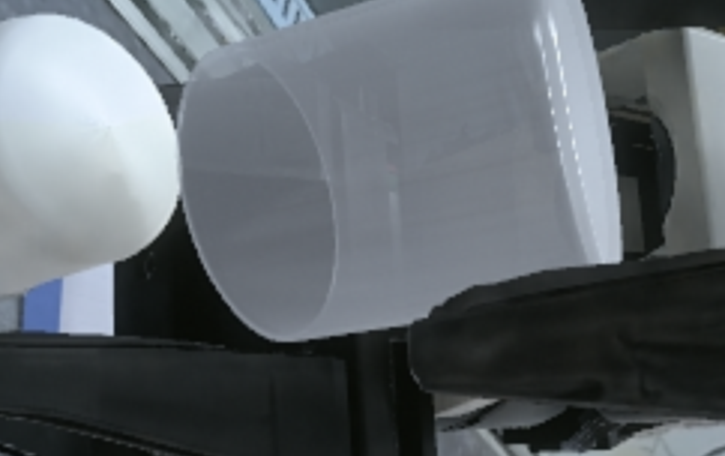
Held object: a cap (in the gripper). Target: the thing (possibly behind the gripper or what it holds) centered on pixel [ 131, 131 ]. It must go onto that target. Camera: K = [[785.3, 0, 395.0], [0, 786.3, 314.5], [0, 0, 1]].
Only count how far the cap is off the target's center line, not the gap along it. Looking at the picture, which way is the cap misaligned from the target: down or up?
Down

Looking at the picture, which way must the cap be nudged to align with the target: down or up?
Up

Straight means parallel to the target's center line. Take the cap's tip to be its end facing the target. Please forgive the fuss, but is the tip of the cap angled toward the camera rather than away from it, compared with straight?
Yes
